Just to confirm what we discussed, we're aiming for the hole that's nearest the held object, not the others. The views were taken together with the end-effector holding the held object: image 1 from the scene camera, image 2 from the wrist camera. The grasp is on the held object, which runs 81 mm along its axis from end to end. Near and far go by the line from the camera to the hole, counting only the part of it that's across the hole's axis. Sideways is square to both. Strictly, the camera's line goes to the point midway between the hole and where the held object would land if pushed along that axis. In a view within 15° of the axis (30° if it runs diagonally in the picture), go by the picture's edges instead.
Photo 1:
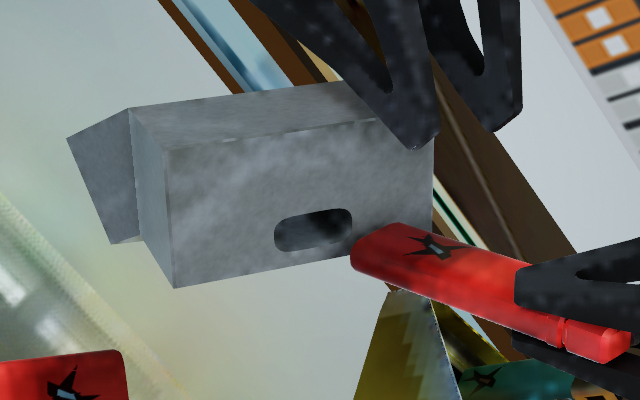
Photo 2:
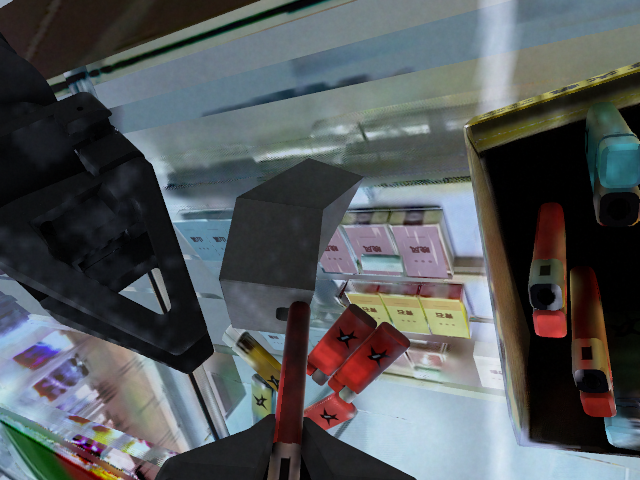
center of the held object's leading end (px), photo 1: [373, 244]
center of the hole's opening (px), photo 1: [313, 230]
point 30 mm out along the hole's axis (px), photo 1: [356, 271]
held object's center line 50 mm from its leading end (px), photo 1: [523, 296]
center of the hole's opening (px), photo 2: [286, 314]
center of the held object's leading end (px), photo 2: [298, 316]
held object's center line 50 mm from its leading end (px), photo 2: [288, 418]
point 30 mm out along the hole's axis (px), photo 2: [278, 375]
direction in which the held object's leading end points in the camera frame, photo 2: [0.04, -0.61, 0.79]
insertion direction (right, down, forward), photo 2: [0.09, -0.89, 0.45]
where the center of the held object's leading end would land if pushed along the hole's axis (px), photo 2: [300, 306]
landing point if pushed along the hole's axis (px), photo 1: [366, 238]
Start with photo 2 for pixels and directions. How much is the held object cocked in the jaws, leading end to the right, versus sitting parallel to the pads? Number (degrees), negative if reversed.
1
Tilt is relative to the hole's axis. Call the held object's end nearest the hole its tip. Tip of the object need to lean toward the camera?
Yes
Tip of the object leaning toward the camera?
No
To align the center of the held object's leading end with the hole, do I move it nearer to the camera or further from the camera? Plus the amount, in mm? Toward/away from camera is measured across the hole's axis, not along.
further, 16.4 mm
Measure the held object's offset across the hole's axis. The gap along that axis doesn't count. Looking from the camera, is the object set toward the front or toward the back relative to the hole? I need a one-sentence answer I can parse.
It is set toward the front.
